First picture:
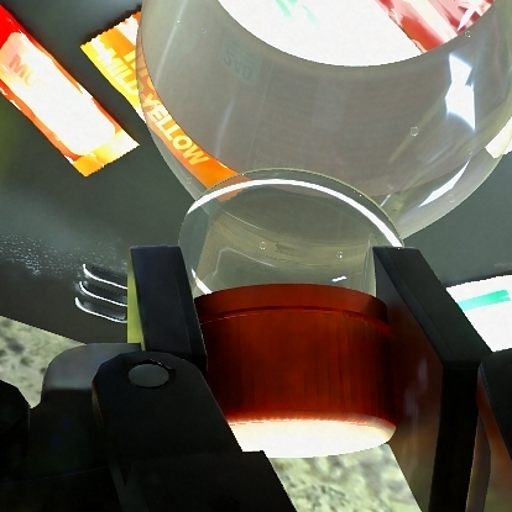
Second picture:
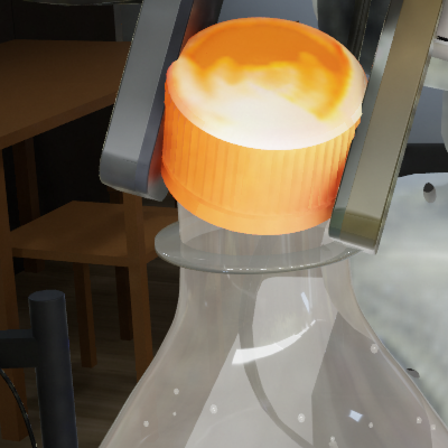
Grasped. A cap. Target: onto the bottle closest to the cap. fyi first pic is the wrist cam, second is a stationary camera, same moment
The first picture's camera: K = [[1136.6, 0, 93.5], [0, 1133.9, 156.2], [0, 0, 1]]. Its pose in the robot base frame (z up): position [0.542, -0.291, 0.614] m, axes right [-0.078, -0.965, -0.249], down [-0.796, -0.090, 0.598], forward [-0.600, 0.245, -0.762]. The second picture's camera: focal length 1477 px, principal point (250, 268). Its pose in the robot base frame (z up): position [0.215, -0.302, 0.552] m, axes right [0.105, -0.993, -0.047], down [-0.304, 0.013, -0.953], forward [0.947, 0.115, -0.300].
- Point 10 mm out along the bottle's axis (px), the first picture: (280, 312)

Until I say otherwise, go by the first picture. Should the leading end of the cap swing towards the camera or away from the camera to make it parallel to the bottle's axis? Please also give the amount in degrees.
Away, 28 degrees

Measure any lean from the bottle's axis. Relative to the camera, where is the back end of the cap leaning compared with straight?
Away from the camera
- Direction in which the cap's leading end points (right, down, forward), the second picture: [-0.08, 0.68, 0.73]
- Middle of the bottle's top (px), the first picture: (289, 264)
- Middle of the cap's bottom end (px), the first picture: (279, 316)

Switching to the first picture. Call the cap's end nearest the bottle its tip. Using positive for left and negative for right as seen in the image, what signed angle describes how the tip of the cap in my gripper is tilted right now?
12°
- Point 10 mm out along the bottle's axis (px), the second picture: (260, 166)
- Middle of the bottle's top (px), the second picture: (263, 230)
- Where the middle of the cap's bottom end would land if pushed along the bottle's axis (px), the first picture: (288, 266)

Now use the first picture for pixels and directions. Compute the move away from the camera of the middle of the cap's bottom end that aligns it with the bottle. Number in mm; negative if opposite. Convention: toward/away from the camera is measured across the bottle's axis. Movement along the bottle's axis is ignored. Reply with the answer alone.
0
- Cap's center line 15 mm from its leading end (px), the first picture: (284, 426)
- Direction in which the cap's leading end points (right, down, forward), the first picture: [0.02, -0.91, 0.42]
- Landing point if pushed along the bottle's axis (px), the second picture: (262, 231)
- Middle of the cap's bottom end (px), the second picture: (259, 164)
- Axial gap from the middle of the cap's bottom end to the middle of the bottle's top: 10 mm
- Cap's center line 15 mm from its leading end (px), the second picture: (267, 85)
